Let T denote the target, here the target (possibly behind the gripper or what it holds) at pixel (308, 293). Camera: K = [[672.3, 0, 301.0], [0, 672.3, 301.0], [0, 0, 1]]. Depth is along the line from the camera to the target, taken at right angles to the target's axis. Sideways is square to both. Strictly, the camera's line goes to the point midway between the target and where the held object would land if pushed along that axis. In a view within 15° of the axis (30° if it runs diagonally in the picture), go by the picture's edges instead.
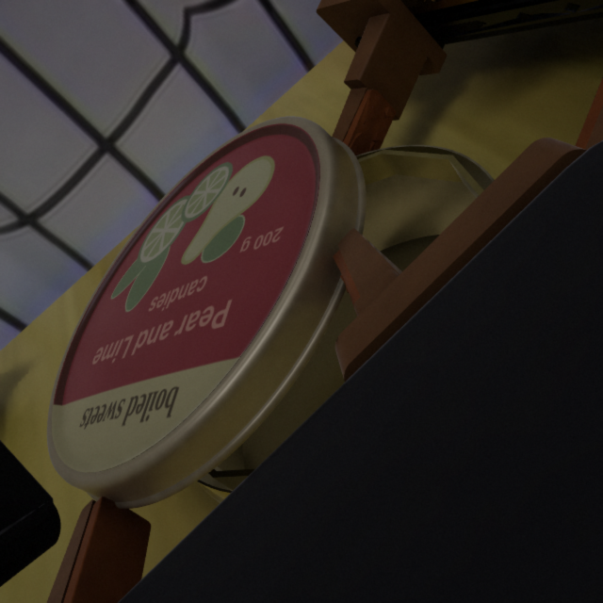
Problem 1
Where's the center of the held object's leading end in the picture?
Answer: (205, 304)
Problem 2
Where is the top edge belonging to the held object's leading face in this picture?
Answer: (332, 138)
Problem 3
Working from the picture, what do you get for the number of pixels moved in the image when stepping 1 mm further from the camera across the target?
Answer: 2.5
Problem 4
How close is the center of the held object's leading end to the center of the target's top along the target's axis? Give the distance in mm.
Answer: 10 mm
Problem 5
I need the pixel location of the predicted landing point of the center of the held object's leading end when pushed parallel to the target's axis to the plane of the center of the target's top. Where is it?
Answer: (230, 327)
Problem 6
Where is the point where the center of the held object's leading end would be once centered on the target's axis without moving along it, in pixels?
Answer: (283, 268)
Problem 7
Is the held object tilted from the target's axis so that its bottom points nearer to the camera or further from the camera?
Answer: nearer
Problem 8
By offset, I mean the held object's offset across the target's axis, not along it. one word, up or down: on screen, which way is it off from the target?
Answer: down
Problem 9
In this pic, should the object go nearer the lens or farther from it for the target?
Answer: Nearer
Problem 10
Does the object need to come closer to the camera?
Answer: Yes.
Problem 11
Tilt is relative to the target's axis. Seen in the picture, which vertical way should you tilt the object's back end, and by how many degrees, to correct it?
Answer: Up, 7°
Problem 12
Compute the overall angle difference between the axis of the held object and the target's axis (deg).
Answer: 8
